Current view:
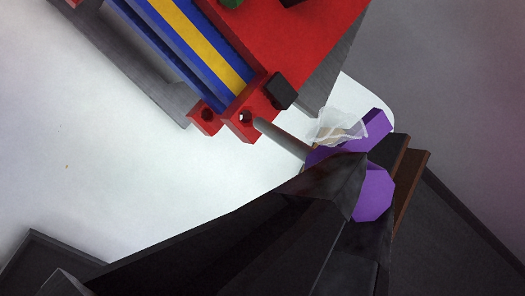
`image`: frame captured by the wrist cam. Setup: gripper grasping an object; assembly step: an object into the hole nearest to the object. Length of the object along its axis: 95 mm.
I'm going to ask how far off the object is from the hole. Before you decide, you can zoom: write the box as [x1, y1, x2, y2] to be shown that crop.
[210, 50, 320, 160]
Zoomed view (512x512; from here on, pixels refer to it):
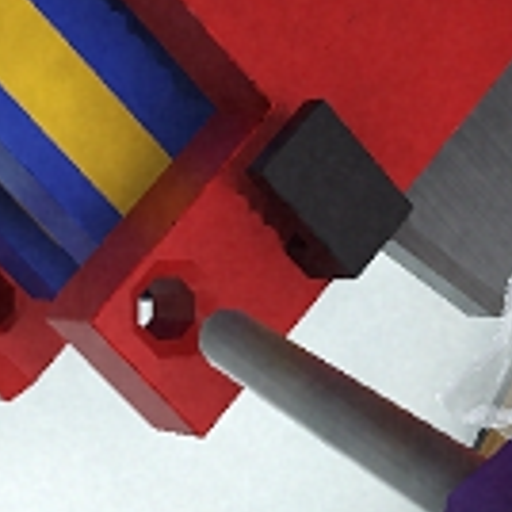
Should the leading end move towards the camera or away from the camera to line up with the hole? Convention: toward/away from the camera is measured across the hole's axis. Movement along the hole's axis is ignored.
Away
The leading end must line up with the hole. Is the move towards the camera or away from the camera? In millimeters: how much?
5 mm away
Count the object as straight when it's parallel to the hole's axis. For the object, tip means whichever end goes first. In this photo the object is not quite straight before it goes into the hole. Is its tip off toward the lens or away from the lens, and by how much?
Away from the lens, 7°
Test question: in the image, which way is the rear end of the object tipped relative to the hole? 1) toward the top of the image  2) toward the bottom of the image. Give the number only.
2
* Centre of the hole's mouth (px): (175, 308)
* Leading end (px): (210, 326)
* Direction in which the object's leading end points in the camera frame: [-0.36, -0.29, 0.89]
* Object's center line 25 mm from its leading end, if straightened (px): (333, 335)
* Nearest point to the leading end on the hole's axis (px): (252, 313)
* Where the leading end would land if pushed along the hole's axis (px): (135, 321)
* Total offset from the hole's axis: 5 mm
